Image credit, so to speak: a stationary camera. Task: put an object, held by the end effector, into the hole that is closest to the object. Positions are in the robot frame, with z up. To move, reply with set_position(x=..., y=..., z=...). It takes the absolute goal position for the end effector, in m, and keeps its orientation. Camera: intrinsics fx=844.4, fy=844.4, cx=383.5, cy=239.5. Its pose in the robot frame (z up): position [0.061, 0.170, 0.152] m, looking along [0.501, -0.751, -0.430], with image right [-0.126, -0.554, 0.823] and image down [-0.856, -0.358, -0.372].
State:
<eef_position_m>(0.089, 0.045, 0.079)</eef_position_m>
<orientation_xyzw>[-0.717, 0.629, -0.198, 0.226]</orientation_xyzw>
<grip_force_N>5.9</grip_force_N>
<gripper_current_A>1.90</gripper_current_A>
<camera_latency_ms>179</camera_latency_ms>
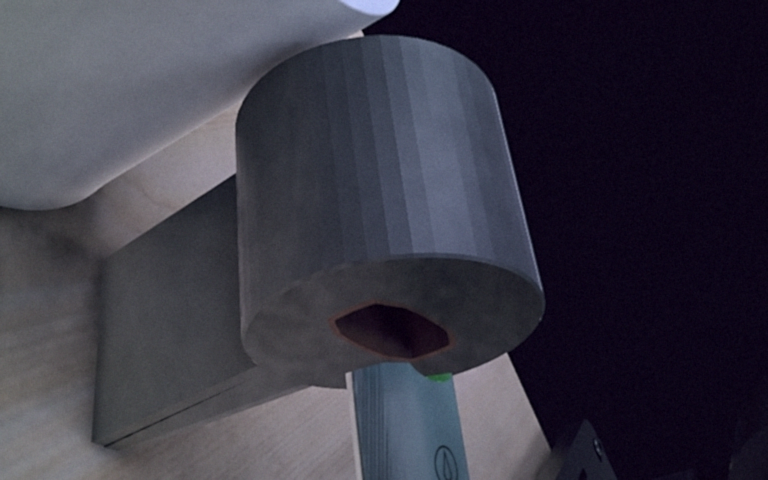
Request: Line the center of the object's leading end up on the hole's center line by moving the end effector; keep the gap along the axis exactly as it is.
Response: set_position(x=0.089, y=0.042, z=0.077)

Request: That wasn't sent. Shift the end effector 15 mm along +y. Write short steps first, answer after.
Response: Now at (0.089, 0.045, 0.079)
Move by (0.000, 0.015, 0.000)
x: 0.089 + 0.000 = 0.089
y: 0.045 + 0.015 = 0.060
z: 0.079 + 0.000 = 0.079
Answer: set_position(x=0.089, y=0.060, z=0.079)
